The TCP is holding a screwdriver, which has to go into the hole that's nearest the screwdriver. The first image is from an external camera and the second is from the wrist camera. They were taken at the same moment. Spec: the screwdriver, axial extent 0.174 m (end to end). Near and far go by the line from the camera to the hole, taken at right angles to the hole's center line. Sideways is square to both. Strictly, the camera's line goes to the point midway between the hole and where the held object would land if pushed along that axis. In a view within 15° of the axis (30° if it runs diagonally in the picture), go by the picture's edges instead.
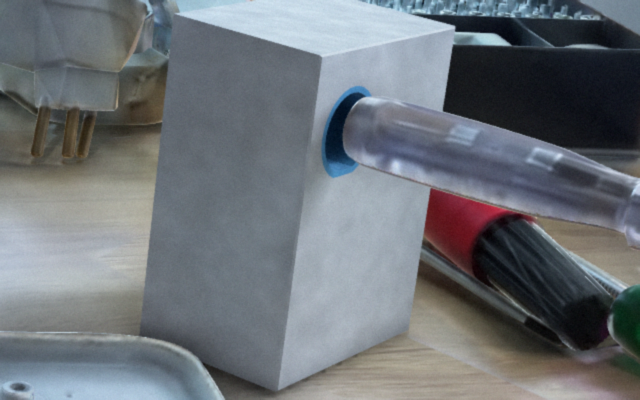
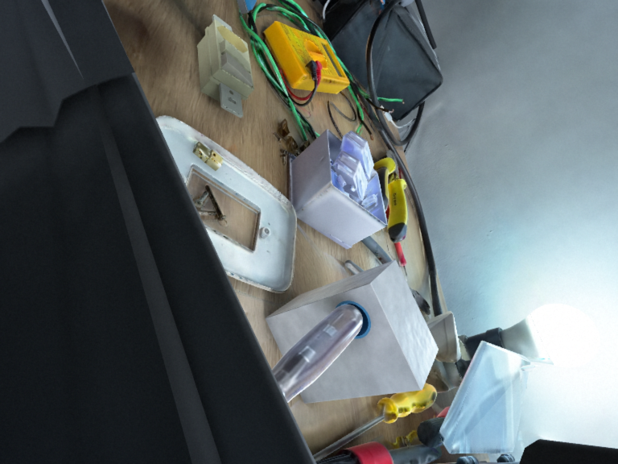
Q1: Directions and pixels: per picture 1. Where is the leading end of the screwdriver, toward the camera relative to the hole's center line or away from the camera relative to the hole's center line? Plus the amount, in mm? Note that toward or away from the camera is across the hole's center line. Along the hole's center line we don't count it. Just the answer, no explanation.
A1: toward, 3.8 mm
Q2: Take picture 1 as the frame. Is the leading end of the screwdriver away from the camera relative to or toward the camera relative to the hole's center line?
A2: toward
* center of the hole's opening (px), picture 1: x=348, y=132
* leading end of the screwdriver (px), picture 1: x=355, y=126
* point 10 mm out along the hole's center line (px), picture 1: x=384, y=143
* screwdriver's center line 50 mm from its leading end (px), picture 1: x=544, y=182
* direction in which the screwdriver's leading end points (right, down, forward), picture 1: [-0.81, -0.26, 0.52]
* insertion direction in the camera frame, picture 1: [-0.82, -0.27, 0.50]
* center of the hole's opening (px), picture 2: x=351, y=319
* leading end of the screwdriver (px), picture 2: x=351, y=316
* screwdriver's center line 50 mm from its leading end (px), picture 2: x=301, y=364
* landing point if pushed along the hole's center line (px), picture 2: x=353, y=313
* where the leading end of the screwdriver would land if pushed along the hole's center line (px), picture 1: x=343, y=122
